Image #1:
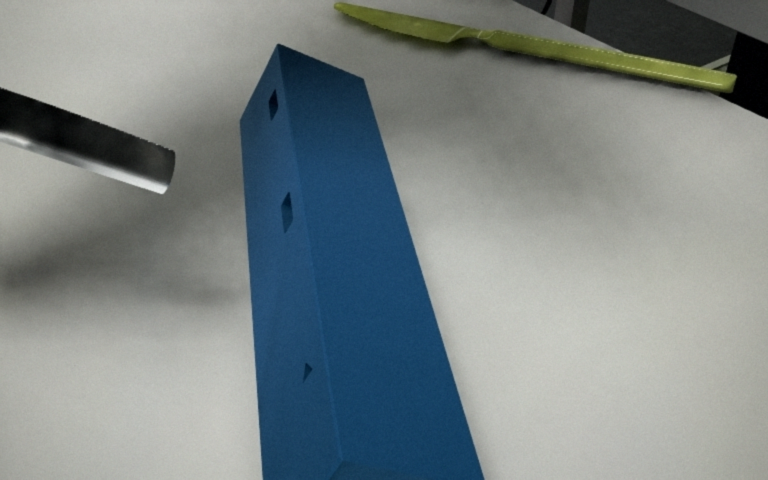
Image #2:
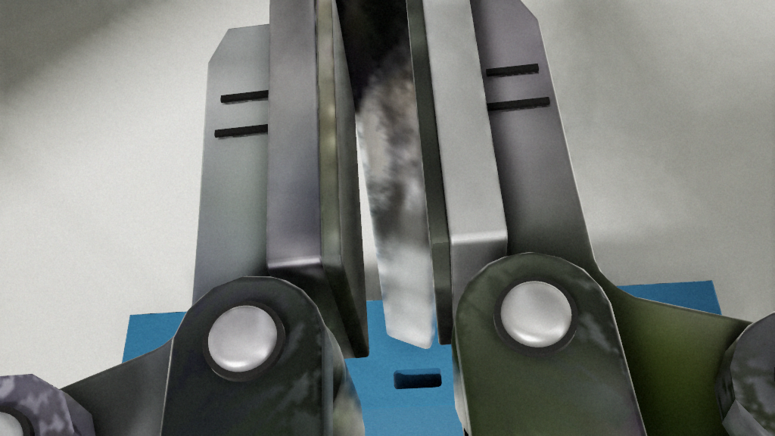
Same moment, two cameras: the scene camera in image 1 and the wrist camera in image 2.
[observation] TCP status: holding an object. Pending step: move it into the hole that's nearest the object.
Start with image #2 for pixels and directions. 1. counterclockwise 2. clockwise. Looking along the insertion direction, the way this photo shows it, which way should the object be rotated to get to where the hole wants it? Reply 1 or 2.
1
